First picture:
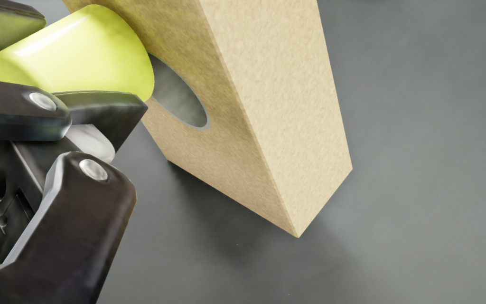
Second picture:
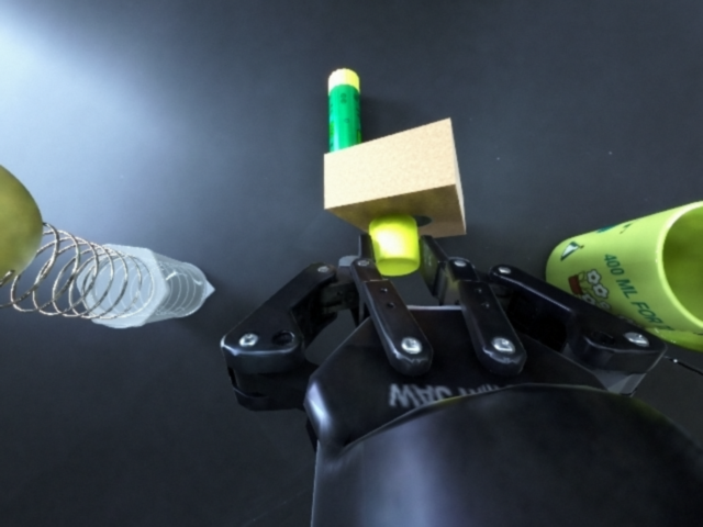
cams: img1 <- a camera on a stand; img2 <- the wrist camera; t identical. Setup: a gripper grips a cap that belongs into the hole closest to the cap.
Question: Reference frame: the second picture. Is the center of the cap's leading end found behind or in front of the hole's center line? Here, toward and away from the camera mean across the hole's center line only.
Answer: in front
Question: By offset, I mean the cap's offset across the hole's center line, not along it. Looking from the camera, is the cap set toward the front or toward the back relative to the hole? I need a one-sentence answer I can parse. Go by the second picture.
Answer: It is set toward the front.
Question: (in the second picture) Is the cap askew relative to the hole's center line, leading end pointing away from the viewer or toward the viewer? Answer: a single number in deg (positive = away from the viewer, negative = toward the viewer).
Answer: +16.6
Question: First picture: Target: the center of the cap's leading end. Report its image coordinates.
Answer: [115, 55]
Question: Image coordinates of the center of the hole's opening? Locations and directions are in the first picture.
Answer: [167, 89]
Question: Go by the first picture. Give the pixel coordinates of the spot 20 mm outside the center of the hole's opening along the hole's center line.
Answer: [121, 135]
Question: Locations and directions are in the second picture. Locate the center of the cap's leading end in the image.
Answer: [392, 226]
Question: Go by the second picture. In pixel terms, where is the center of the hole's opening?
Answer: [408, 222]
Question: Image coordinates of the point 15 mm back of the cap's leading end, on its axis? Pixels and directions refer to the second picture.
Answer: [393, 246]
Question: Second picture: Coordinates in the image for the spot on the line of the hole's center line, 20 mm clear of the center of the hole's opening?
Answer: [410, 250]
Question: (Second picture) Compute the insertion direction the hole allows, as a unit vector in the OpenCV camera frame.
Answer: [-0.02, -0.99, 0.13]
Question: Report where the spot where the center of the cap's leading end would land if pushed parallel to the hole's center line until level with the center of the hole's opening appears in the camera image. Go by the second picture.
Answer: [392, 217]
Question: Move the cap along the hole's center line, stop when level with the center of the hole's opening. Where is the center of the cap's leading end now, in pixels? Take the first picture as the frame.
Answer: [129, 42]
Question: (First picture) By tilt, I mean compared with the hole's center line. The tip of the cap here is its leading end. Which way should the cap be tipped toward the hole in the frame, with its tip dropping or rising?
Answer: rising
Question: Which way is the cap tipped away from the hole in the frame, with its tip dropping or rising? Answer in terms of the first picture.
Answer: dropping
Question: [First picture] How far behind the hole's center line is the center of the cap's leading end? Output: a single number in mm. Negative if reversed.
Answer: -5.4
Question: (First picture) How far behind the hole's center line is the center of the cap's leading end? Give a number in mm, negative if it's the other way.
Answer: -5.4
